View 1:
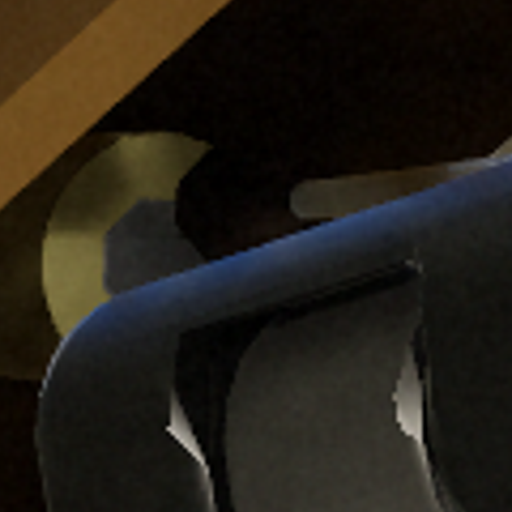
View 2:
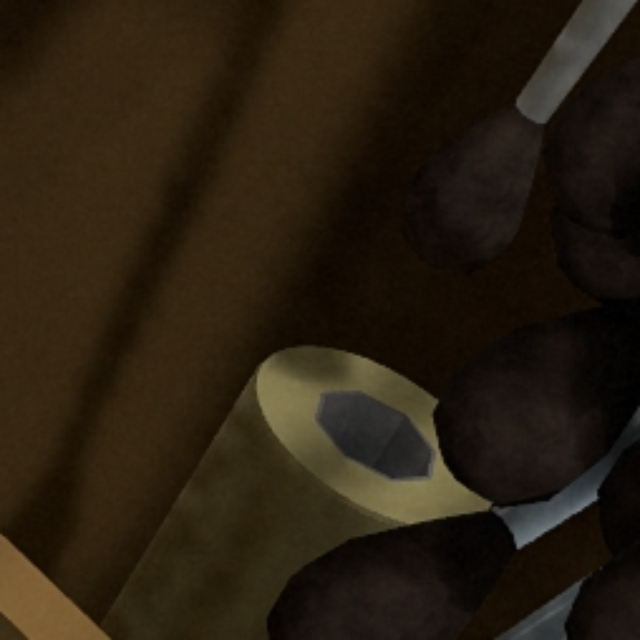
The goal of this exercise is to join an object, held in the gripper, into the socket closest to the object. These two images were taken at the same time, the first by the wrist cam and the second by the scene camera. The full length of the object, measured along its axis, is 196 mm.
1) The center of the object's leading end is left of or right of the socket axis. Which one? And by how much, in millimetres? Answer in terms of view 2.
Left, 5.3 mm

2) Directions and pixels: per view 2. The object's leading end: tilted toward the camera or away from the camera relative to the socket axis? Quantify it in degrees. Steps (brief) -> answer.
Leading end at (428,256)
30 mm back along its center line: (584,36)
If it were straight, that would be at (568,32)
The difference has a component of 5.7 px away from the camera
At about 4.07 px/mm, that's 5.7 / 4.07 = 1.4 mm
Its back end leans asin(1.4 / 30) = 3° that way, so its leading end points toward the camera
Final answer: Toward, 3°

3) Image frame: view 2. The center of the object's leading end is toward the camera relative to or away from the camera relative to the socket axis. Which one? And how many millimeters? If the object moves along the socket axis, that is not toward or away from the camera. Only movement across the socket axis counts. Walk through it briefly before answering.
View 2: leading end at (428,256), socket at (376,435)
View 1: leading end at (204,207), socket at (161,262)
Let g be the gap along the axis, d the offset away from view 2's camera, and s the offset to the right in view 2
s ≈ -5.3 mm
In view 2 it looks 18.8 mm out along the axis: 0.87 g + 0.49 d = 18.8
In view 1 it looks -5.8 mm across the axis (down is positive): -0.99 d + 0.16 s = -5.8
Solving: g = 18.8 mm, d = 5.0 mm
Final answer: Away, 5.0 mm
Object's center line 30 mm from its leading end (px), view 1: (361,196)
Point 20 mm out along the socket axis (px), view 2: (466,293)
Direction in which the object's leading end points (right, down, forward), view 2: [-0.53, 0.71, 0.46]
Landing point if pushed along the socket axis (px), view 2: (345,389)
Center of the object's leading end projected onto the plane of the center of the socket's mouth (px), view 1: (126,207)
